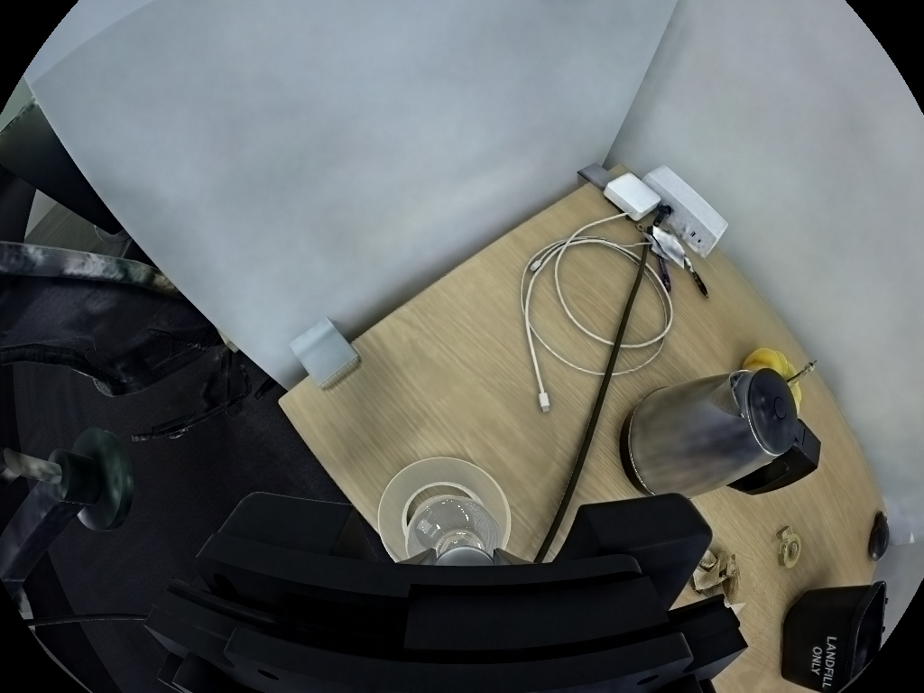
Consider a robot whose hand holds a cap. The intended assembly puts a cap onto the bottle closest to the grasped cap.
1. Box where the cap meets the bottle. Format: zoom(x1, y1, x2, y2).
zoom(400, 530, 530, 660)
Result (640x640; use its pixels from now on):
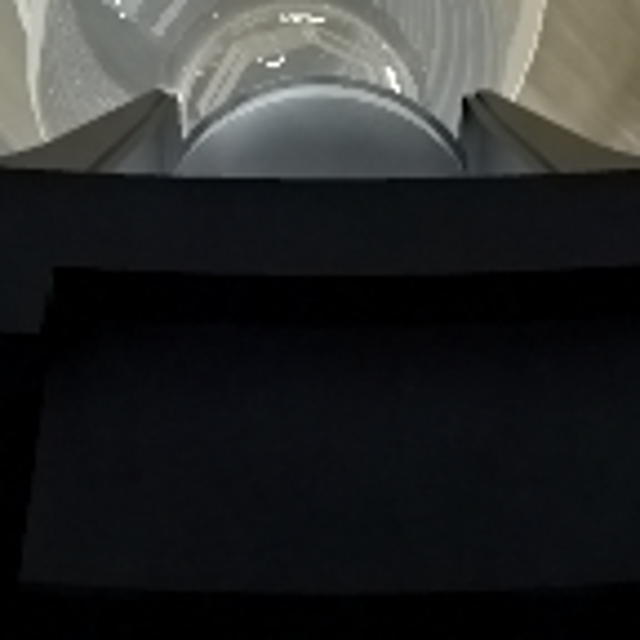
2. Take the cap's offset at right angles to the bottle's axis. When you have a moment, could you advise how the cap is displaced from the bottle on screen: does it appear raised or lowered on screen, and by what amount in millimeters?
Lowered, 3 mm
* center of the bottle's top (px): (305, 127)
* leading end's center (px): (320, 230)
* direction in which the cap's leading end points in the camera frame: [0.01, 0.48, 0.88]
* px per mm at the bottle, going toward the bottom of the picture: 8.9
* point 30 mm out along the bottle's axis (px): (337, 184)
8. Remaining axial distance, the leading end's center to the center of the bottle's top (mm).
Can't tell exactly from nearly end-on: roughly 31 to 51 mm. A look from the side would settle it.
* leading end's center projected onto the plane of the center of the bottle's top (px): (285, 156)
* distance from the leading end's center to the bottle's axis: 4 mm
